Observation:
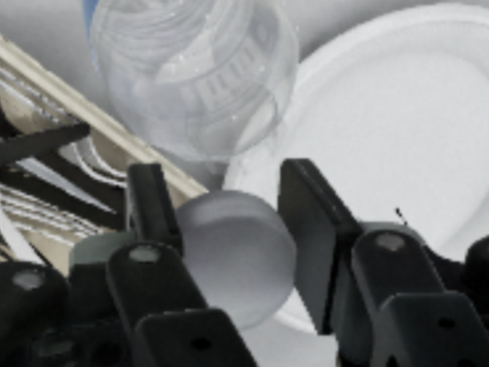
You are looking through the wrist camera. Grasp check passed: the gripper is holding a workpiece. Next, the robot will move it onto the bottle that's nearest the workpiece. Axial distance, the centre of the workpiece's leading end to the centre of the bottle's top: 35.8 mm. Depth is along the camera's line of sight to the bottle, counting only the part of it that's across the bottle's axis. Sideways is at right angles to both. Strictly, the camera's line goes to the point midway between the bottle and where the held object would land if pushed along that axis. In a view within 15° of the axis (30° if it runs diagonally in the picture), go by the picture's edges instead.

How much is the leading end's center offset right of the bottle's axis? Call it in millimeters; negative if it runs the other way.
-15.0
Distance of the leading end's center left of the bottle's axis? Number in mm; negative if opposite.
15.0
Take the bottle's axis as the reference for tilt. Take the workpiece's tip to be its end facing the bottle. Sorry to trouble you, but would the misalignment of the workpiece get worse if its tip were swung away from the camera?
Yes
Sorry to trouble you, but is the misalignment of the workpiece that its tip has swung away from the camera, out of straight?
Yes
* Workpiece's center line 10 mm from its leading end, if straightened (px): (230, 278)
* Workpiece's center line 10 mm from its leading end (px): (228, 273)
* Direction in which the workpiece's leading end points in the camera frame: [-0.05, -0.36, 0.93]
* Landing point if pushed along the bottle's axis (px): (186, 161)
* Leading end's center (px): (219, 248)
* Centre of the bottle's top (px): (241, 138)
